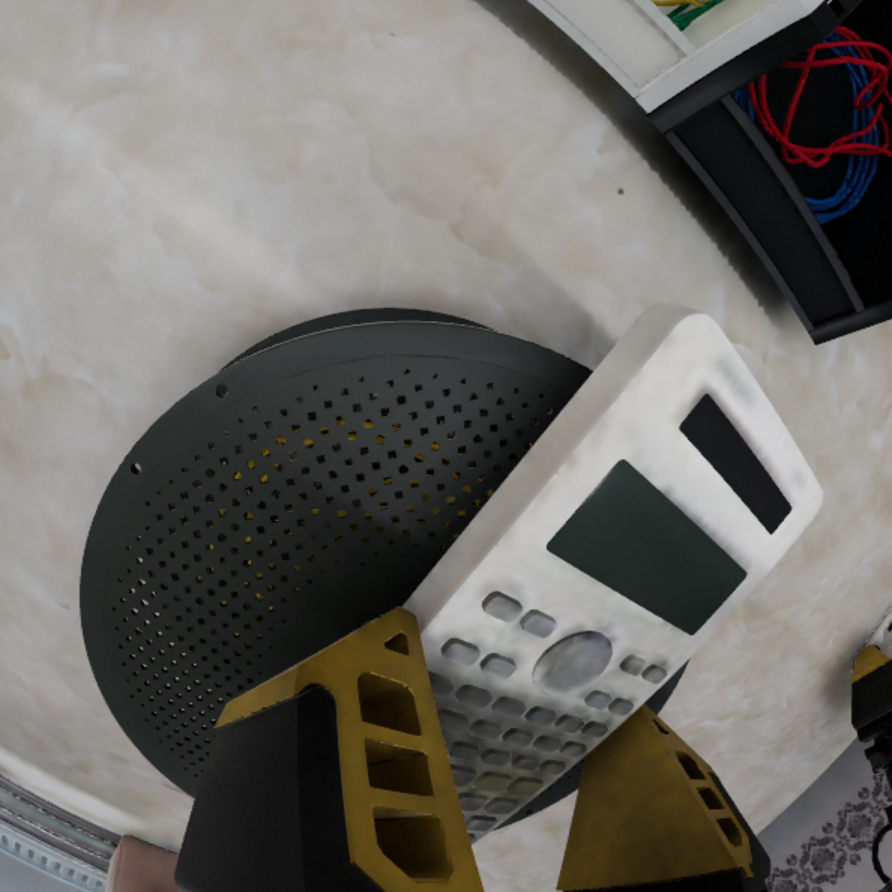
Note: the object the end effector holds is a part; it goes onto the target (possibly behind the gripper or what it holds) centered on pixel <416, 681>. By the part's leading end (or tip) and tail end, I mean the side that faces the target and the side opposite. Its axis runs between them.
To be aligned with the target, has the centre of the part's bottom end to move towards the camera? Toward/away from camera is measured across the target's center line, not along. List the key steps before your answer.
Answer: Leading end at (530,651), target at (416,681)
Gap along the axis ≈ 20.1 mm
Pushed straight on, it lands at (507,607)
Its miss has a component of 41.6 px towards the camera
Scale that way ≈ 2.63 px/mm
Offset = 41.6 / 2.63 = 15.8 mm
So: no
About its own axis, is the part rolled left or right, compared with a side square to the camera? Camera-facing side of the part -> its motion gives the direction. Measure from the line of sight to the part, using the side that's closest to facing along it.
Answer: left
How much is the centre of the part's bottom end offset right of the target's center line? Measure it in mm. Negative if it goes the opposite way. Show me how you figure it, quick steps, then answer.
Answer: Leading end at (530,651), target at (416,681)
Gap along the axis ≈ 20.1 mm
Pushed straight on, it lands at (507,607)
Its miss has a component of 110.8 px right
Scale that way ≈ 3.5 px/mm
Offset = 110.8 / 3.5 = 31.7 mm
So: 31.7
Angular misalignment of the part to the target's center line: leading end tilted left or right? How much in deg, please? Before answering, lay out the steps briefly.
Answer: Leading end at (530,651)
10 mm back along its center line: (546,680)
If it were straight, that would be at (544,677)
The difference has a component of 1.4 px right
At about 4.22 px/mm, that's 1.4 / 4.22 = 0.3 mm
Its tail end leans asin(0.3 / 10) = 2° that way, so its leading end points left
So: 2 degrees left
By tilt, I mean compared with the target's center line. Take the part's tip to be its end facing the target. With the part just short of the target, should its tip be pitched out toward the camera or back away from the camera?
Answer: Back away from the camera
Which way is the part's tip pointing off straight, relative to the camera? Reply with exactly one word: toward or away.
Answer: toward
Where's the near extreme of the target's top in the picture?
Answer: (288,339)
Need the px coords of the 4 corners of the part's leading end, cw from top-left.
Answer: (661,285), (800,480), (457,825), (246,786)
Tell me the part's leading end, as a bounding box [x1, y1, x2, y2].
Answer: [246, 285, 800, 825]
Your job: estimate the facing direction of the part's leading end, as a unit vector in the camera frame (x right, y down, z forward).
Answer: [-0.35, -0.44, 0.83]
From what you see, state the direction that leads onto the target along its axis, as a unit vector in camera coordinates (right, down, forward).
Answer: [-0.30, -0.36, 0.88]
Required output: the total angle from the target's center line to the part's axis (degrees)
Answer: 7
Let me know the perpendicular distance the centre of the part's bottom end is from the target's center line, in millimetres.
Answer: 35.4
